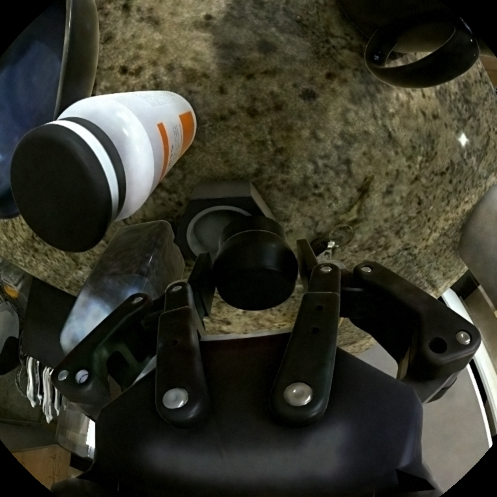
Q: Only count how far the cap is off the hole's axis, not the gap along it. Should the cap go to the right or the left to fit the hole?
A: It should go to the left.
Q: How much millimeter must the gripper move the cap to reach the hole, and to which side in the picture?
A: 19.8 mm to the left
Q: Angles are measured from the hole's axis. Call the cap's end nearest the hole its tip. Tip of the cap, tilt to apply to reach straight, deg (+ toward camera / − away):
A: -3.6°
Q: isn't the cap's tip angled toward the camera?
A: yes
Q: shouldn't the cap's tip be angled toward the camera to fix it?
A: no
